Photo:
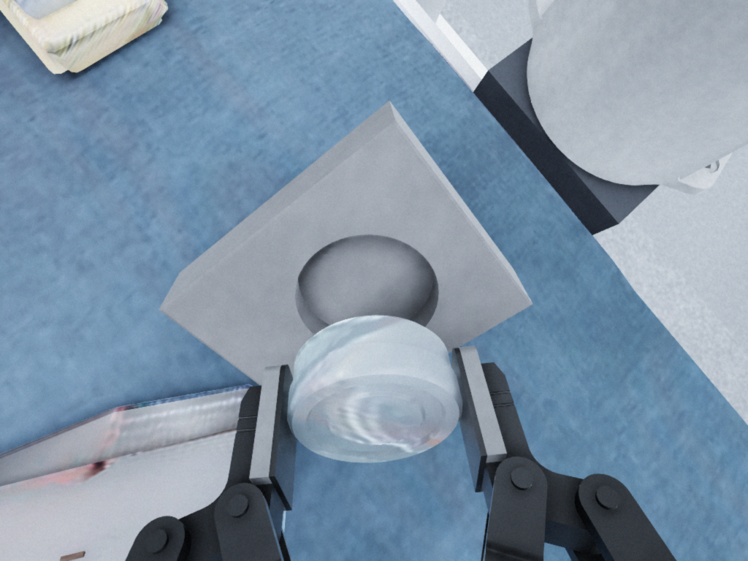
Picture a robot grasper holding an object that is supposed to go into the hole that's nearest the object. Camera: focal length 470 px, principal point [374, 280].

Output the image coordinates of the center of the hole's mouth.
[367, 298]

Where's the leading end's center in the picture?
[371, 364]

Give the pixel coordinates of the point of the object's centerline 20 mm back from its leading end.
[375, 417]

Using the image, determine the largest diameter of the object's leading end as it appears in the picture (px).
152 px

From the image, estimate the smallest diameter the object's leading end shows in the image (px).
92 px

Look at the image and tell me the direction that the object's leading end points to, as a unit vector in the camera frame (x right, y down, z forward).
[-0.07, -0.68, 0.73]

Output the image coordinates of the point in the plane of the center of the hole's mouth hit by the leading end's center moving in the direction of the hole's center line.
[368, 299]

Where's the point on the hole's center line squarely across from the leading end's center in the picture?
[370, 363]

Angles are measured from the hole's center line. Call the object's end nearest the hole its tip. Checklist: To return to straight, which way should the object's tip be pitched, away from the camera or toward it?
The tip should be pitched 10° away from the camera.

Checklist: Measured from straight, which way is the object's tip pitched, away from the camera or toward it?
The tip is pitched 10° toward the camera.
